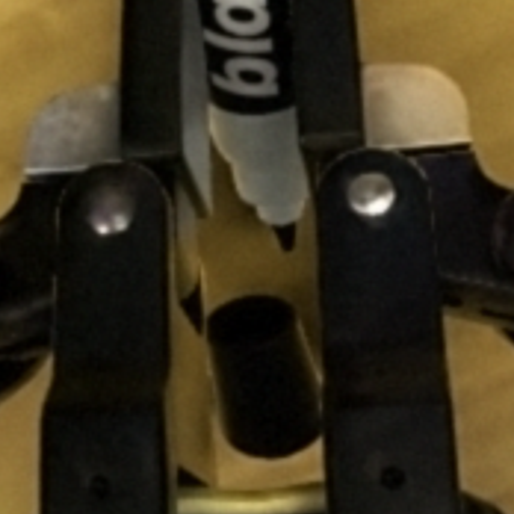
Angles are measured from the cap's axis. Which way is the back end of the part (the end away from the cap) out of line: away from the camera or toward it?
Toward it

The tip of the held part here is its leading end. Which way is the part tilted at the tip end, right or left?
Left

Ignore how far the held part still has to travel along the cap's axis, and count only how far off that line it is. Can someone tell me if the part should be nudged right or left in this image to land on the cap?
It should be nudged left.
